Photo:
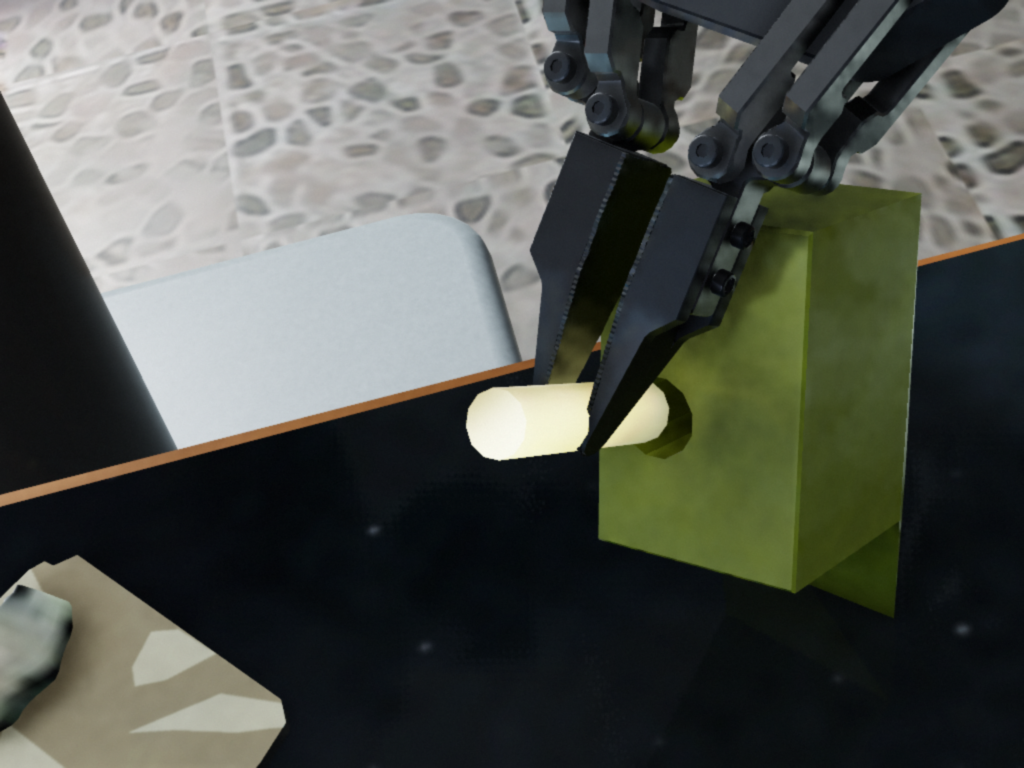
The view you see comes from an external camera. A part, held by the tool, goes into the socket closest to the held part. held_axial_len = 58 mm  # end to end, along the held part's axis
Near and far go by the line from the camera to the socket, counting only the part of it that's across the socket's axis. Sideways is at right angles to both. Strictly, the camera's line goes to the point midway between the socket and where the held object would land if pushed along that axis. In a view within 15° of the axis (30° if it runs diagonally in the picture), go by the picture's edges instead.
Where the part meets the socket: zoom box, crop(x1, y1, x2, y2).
crop(510, 310, 740, 540)
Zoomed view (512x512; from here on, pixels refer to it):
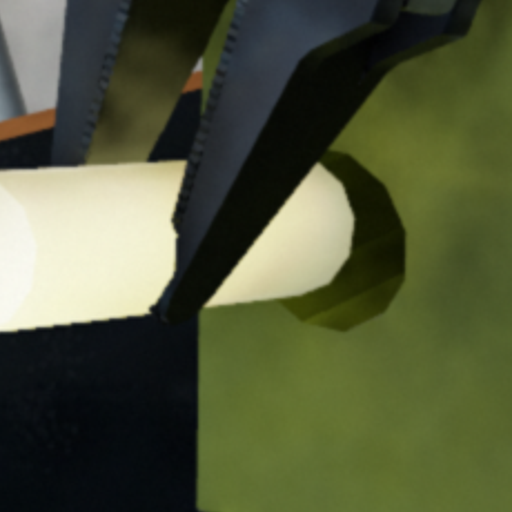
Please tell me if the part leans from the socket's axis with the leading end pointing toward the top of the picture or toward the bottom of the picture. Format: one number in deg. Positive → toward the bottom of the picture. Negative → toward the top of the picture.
9
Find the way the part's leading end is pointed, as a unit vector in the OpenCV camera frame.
[0.54, -0.03, 0.84]
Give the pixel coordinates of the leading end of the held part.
[292, 225]
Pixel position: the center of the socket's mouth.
[325, 239]
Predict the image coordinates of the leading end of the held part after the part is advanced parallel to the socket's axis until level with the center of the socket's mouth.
[328, 208]
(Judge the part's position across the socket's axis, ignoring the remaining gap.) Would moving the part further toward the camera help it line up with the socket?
No
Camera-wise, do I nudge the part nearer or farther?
farther
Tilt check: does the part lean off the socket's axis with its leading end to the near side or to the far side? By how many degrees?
Far side, 9°
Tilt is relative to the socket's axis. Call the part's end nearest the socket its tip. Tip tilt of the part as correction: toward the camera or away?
As correction, the tip should be tilted 9° toward the camera.
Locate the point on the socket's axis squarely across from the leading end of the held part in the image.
[288, 255]
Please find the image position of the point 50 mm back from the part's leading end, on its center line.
[19, 249]
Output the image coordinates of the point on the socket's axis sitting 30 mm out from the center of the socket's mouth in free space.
[154, 318]
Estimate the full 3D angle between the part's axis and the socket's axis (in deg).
13°
